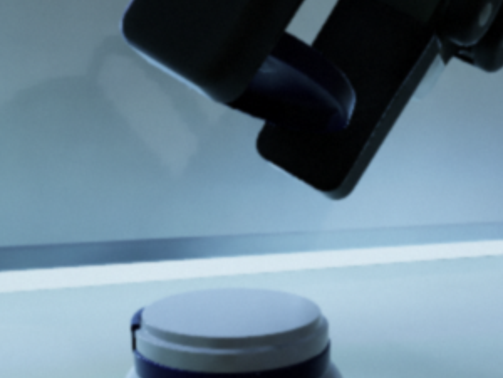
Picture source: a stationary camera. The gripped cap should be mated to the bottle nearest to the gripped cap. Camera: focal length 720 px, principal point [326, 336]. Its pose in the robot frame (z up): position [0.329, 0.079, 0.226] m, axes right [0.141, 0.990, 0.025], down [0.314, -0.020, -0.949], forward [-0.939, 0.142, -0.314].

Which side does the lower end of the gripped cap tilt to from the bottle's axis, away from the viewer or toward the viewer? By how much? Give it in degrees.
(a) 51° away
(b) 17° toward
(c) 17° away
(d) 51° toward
b
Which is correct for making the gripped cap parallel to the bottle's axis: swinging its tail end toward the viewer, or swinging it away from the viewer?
toward
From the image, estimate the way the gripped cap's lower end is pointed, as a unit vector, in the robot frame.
[0.26, -0.36, -0.89]
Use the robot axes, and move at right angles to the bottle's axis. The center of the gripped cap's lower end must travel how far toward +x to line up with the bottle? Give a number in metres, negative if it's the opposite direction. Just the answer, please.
-0.0038
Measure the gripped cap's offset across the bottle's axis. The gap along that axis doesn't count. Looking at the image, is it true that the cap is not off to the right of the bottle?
No
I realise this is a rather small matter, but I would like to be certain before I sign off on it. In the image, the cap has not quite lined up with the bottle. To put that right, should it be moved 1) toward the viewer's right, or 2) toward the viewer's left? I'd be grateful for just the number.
2
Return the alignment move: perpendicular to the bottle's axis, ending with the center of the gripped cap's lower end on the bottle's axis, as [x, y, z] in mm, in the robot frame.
[-3.8, -2.0, 0.0]
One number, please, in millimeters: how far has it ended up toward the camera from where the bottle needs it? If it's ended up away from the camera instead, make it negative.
+3.7 mm
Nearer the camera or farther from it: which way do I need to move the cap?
Farther from it.
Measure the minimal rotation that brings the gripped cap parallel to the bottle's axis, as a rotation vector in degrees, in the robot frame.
[22, 16, 0]
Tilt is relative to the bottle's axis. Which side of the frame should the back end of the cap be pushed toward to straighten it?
Left
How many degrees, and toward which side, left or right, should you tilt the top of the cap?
21 degrees, left
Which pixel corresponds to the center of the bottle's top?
[232, 308]
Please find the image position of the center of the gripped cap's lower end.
[240, 83]
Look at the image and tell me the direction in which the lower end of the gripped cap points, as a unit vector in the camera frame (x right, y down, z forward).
[-0.34, 0.94, -0.02]
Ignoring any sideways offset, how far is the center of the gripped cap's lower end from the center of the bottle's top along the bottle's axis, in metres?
0.0418 m
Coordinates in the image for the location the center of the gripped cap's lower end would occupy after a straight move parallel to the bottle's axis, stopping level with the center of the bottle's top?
[243, 314]
